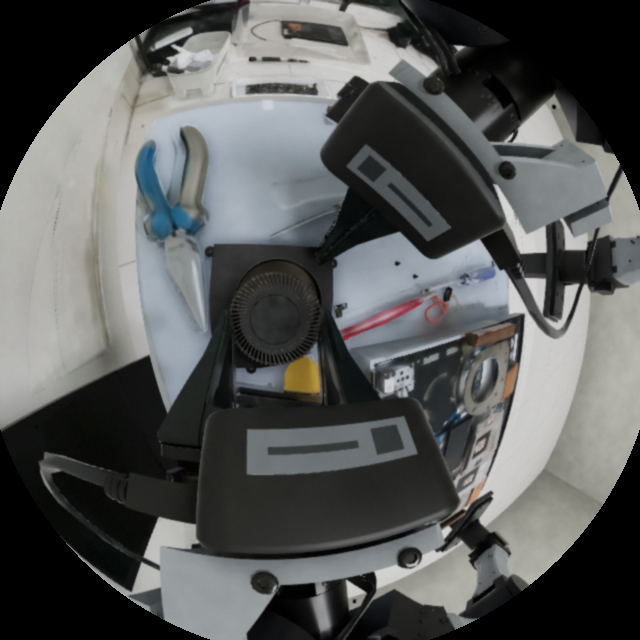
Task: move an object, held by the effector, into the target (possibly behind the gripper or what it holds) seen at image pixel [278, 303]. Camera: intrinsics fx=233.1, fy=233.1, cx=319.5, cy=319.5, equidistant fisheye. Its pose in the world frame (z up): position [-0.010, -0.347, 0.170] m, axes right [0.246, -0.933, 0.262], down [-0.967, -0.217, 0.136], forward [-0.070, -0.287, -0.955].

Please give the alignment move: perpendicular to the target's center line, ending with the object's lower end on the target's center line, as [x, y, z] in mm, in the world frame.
[9.7, -1.1, 0.0]
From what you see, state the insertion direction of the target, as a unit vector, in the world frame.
[0.00, 0.00, -1.00]
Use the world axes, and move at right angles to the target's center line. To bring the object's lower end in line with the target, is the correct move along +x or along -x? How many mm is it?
+x, 9.7 mm
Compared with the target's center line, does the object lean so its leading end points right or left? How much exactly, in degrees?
Right, 6.4°
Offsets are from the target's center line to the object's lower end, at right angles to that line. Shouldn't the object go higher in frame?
Yes
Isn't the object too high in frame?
No
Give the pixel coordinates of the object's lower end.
(275, 319)
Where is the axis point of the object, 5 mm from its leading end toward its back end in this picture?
(275, 319)
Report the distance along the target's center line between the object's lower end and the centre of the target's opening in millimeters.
Can't tell exactly when looking along the axis: probably 9 to 26 mm. A side view would settle it.
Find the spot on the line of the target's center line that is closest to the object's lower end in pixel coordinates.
(280, 304)
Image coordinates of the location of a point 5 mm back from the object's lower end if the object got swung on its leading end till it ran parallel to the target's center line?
(275, 320)
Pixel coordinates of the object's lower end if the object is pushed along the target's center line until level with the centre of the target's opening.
(273, 316)
